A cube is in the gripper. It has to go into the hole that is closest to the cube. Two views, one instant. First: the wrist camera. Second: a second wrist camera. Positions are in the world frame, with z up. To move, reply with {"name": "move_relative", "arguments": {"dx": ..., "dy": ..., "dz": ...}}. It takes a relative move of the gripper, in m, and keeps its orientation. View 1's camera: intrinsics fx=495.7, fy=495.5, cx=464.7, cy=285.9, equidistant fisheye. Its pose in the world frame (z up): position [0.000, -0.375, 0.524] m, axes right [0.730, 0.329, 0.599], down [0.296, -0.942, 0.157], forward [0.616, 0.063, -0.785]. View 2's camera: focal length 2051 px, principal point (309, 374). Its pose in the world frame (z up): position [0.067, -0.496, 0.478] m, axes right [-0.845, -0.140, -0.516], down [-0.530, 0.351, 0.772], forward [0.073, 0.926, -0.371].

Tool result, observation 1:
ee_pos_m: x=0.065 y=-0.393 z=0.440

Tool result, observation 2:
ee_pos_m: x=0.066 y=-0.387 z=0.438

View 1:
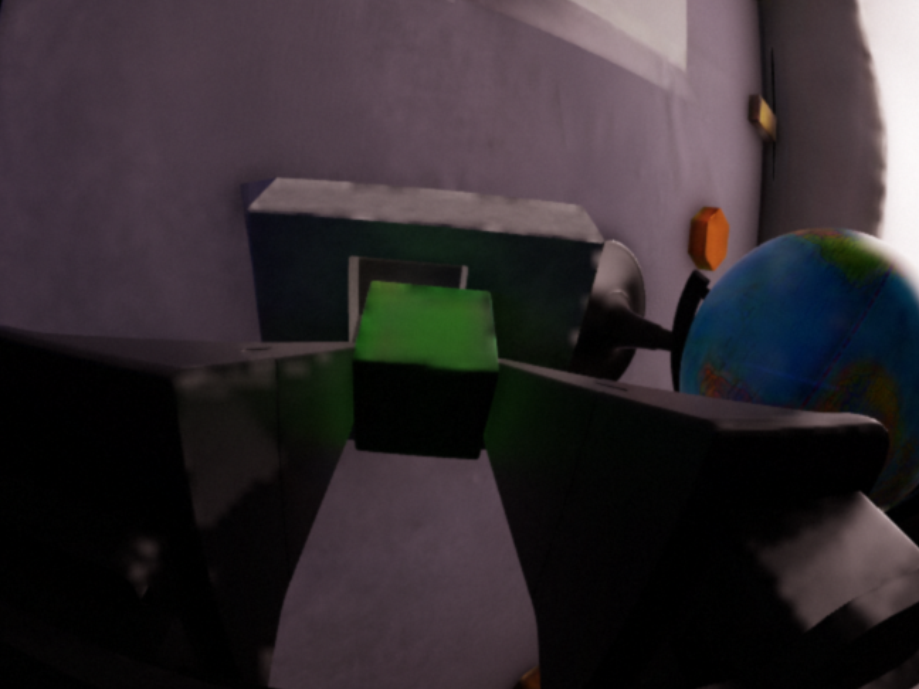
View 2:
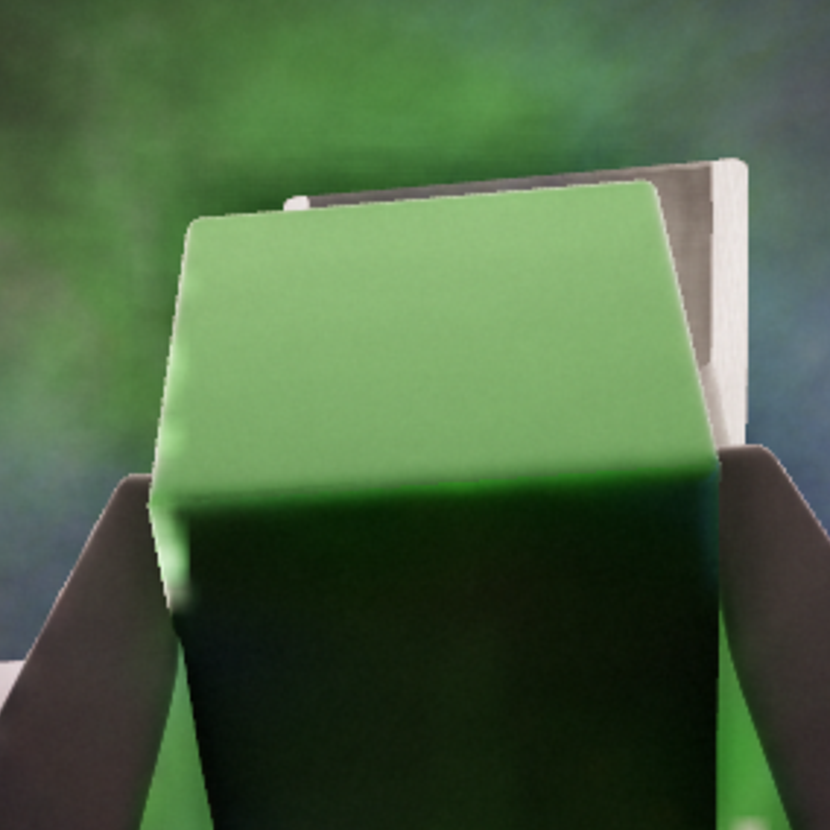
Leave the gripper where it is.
{"name": "move_relative", "arguments": {"dx": 0.000, "dy": 0.000, "dz": 0.000}}

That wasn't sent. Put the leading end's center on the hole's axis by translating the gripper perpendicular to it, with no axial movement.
{"name": "move_relative", "arguments": {"dx": -0.006, "dy": 0.001, "dz": -0.002}}
